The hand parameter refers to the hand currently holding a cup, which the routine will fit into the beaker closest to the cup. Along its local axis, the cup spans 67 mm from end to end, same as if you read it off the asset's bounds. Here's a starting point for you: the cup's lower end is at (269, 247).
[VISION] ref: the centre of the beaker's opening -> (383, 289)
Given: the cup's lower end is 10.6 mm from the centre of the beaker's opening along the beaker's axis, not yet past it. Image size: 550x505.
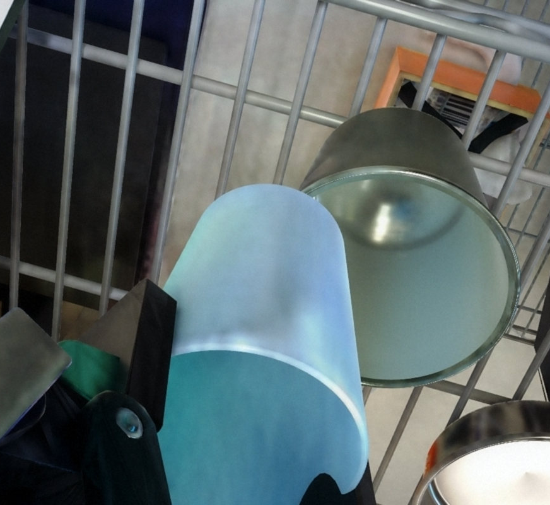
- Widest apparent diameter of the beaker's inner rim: 256 px
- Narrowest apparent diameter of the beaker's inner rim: 210 px
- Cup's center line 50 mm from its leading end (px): (247, 382)
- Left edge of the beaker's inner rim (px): (259, 264)
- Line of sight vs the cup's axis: 35°
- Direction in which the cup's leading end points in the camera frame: [0.07, -0.58, 0.81]
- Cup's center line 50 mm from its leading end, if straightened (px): (228, 372)
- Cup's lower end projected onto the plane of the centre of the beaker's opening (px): (276, 226)
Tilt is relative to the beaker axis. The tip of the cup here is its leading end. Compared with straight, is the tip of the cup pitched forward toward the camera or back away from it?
The tip is pitched forward toward the camera.
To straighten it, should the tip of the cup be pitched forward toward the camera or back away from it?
The tip should be pitched back away from the camera.
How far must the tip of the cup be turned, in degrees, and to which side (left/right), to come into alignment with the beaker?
5 degrees, right
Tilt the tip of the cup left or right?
Right
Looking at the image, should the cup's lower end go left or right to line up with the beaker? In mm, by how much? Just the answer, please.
Right, 32.7 mm
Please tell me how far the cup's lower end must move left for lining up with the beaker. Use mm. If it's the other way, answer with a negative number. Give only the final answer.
-32.7
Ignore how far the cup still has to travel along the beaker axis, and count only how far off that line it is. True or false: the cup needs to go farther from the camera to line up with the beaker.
True
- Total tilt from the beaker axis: 5°
